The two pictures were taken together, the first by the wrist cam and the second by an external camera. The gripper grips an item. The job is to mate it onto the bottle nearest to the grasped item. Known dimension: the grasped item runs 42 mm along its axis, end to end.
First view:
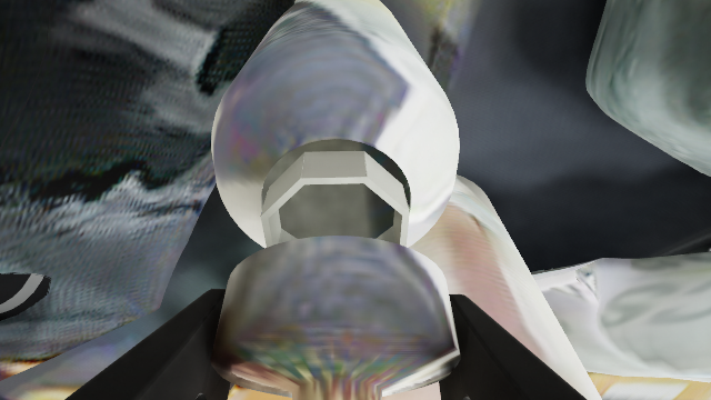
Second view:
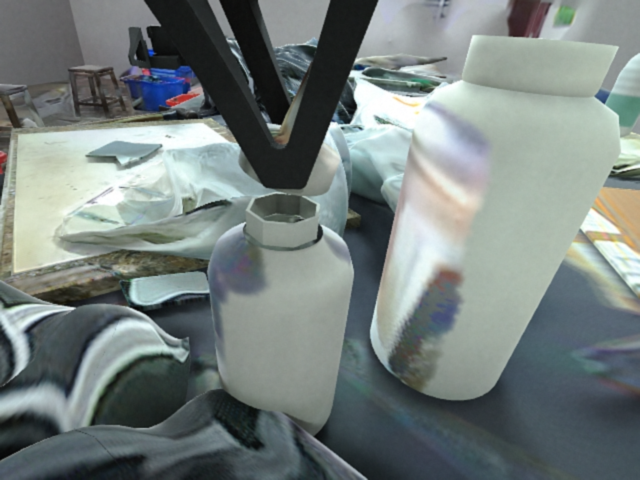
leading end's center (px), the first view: [338, 292]
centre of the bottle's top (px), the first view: [336, 238]
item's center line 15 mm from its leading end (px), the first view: [337, 385]
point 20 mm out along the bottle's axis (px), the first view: [334, 319]
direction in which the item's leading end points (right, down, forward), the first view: [-0.02, -0.76, 0.65]
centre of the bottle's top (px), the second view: [284, 206]
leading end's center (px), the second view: [285, 173]
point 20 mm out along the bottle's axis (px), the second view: [285, 160]
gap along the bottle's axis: 14.3 mm
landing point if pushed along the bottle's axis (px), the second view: [284, 206]
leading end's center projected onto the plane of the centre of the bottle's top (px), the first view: [338, 238]
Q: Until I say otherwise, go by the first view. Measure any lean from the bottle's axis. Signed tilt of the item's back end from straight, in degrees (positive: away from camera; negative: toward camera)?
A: +14°
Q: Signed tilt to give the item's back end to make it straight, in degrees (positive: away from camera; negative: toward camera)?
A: -14°
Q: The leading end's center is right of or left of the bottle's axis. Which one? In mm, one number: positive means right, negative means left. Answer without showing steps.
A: 0.5
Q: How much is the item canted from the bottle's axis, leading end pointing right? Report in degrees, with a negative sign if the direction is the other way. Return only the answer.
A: 0
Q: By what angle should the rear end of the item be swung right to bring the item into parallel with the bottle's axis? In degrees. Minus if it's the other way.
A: 0
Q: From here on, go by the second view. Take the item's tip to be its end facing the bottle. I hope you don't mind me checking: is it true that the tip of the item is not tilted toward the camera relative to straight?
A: Yes
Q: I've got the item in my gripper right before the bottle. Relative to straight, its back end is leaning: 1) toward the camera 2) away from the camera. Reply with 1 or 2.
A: 1
